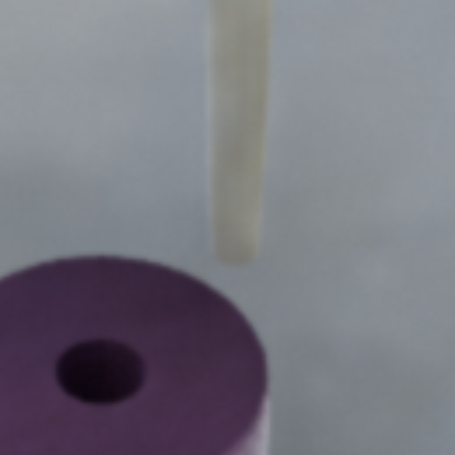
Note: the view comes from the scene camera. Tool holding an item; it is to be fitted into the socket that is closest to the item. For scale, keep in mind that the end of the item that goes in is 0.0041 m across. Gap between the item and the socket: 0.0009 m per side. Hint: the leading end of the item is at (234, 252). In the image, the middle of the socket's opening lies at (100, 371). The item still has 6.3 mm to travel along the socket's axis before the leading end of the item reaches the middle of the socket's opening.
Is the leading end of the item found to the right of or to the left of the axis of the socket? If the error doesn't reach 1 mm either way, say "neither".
Right
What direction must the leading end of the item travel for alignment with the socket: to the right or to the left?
Left
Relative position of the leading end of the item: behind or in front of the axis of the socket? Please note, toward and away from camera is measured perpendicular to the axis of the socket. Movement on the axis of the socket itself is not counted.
Behind
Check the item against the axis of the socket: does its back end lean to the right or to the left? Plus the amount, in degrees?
Left, 0.7°
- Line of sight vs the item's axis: 44.7°
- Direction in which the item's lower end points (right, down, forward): [0.00, 0.69, 0.72]
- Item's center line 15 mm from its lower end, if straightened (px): (240, 86)
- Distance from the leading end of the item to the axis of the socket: 10 mm
